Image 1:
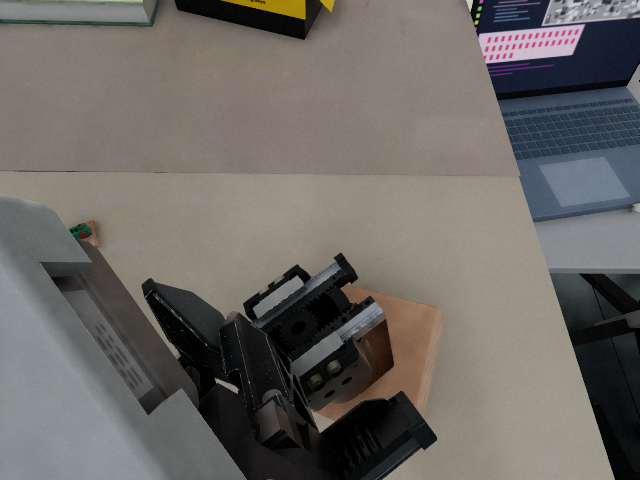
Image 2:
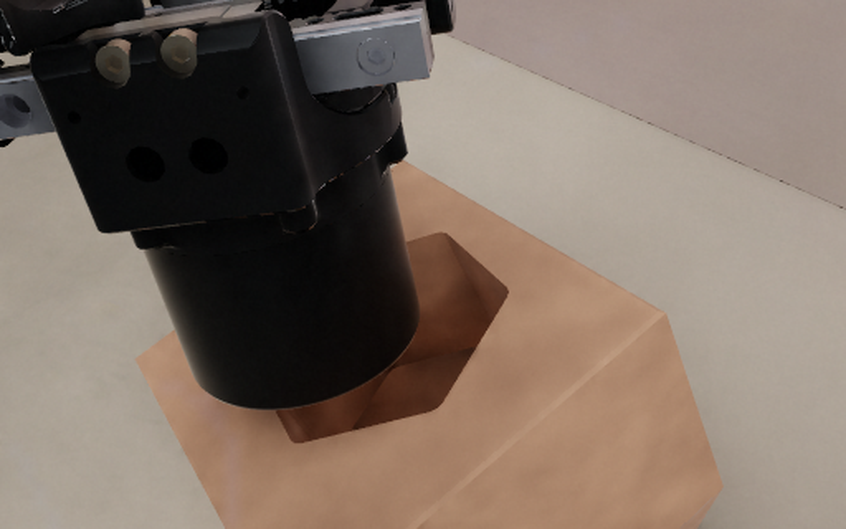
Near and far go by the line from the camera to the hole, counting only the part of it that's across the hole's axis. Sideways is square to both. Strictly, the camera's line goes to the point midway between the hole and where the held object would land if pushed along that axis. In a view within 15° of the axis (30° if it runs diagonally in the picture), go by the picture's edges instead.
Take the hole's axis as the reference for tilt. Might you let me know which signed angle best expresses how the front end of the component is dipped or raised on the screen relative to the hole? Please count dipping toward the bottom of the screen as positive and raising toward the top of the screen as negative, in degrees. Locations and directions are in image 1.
+15.0°
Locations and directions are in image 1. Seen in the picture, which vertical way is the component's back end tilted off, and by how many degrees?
Up, 15.0°
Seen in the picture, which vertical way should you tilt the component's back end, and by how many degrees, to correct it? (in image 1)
Down, 15.0°
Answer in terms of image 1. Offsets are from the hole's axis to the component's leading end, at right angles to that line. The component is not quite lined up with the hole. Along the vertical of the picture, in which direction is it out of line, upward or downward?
Downward
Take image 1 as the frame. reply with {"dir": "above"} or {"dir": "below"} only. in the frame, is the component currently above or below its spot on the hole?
{"dir": "below"}
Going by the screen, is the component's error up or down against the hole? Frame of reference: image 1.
The error is down on the screen.
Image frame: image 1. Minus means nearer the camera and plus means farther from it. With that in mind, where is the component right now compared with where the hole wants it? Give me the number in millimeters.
+7.5 mm
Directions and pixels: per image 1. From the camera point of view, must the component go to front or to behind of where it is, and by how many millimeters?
To front, 7.5 mm
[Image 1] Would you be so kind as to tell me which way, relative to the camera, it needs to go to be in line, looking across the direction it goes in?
Toward the camera
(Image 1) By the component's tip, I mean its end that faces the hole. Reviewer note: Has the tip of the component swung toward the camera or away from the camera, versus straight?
The tip has swung 3.9° away from the camera.
